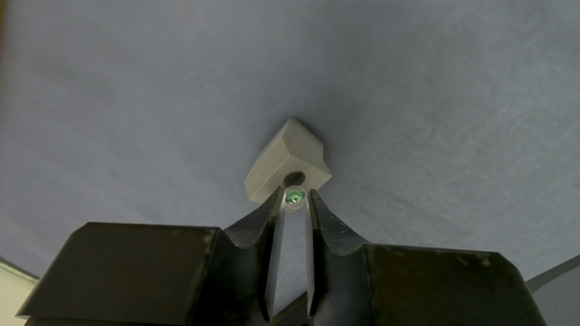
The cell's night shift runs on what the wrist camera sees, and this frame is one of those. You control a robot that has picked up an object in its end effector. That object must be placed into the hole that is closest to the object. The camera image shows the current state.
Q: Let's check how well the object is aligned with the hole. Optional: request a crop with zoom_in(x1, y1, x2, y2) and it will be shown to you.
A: zoom_in(260, 150, 360, 250)
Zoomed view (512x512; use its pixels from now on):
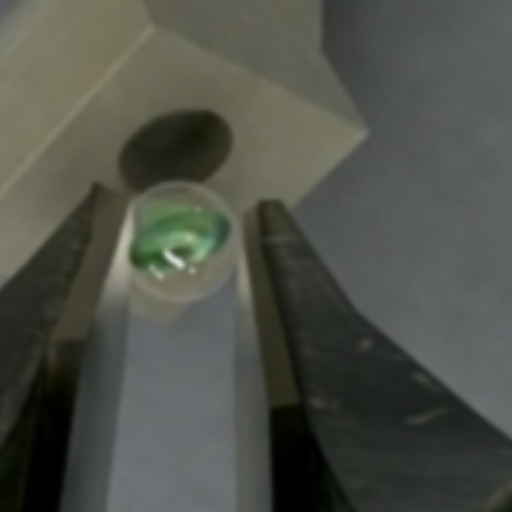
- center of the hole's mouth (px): (175, 153)
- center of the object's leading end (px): (162, 192)
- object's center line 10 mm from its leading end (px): (186, 263)
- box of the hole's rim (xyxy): [117, 108, 232, 195]
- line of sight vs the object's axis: 60 degrees
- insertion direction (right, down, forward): [-0.29, -0.65, 0.70]
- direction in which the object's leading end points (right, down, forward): [-0.28, -0.77, 0.58]
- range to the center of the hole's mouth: 15.5 cm
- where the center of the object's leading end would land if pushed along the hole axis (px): (151, 166)
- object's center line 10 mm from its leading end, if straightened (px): (188, 255)
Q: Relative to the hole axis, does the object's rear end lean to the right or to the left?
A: left
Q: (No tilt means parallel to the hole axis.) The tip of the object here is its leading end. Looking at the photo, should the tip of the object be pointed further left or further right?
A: It should be pointed further left.
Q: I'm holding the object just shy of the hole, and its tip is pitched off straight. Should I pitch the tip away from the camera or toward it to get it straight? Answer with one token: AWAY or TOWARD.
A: AWAY
